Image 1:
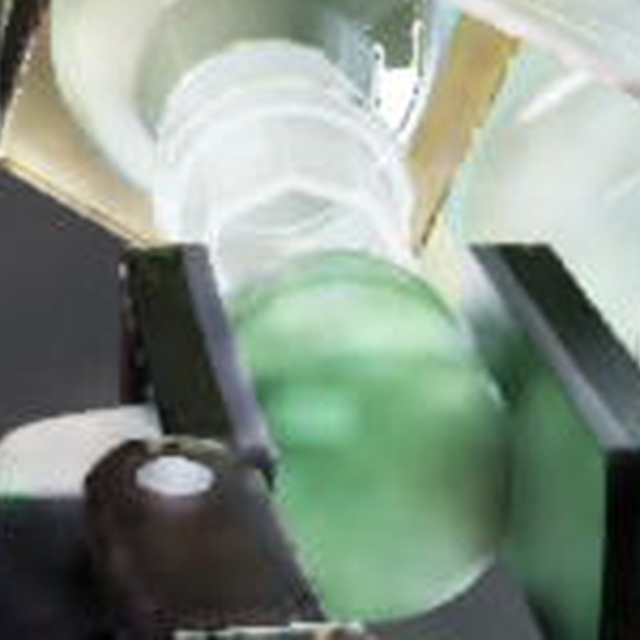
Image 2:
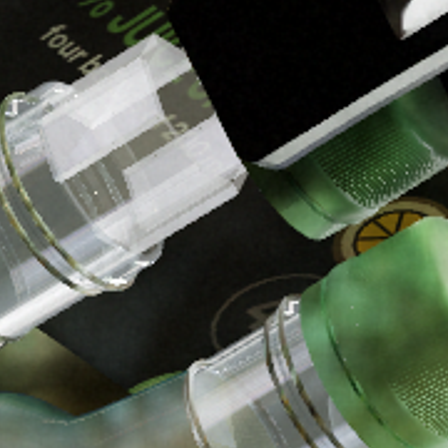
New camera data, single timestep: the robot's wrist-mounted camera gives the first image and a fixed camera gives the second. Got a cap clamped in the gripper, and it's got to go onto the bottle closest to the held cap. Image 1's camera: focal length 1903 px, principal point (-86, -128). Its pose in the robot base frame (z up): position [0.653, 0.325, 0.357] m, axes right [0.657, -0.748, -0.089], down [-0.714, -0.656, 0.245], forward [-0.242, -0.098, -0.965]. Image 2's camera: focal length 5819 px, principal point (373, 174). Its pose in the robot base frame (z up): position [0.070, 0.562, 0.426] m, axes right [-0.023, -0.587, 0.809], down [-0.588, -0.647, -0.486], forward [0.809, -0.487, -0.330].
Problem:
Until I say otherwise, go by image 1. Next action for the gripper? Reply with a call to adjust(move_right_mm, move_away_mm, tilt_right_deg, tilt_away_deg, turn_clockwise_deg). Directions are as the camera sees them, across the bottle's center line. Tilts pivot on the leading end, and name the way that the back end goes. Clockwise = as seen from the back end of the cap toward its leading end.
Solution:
adjust(-0.3, -7.1, -4, 0, 0)

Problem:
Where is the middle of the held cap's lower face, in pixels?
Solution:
(327, 377)

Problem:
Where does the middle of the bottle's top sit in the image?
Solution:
(300, 279)

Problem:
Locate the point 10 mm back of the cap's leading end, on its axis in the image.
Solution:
(349, 435)

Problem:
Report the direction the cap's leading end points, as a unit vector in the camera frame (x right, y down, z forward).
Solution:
[0.03, -0.23, 0.97]

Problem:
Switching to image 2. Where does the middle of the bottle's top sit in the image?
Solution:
(195, 113)

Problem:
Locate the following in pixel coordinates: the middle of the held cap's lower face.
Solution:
(265, 144)

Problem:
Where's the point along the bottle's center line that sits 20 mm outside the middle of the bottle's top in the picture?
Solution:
(338, 26)

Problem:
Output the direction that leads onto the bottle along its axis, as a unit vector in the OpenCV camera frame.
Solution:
[-0.81, 0.49, 0.33]

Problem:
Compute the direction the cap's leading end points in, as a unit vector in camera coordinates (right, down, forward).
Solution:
[-0.83, 0.50, 0.27]

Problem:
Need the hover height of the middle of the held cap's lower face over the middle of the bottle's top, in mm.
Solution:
5.3 mm

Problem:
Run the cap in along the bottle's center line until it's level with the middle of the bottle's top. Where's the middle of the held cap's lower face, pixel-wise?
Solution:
(227, 167)

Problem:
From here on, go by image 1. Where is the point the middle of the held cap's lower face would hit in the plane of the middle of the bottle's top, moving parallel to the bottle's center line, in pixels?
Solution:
(320, 348)
